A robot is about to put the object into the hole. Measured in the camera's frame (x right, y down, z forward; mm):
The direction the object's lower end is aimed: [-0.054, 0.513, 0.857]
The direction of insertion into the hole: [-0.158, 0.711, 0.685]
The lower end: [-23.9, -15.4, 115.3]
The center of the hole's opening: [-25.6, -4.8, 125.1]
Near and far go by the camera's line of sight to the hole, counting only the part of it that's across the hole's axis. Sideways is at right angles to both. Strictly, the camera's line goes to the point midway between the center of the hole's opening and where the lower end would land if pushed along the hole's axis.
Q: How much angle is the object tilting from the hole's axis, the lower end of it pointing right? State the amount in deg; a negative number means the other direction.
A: 7.7

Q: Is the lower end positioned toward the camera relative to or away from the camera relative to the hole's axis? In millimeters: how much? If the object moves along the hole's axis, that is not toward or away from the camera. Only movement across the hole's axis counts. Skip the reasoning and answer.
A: away, 0.3 mm

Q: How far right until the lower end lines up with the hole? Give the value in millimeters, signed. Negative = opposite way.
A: 0.5

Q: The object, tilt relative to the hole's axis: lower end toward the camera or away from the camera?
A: away
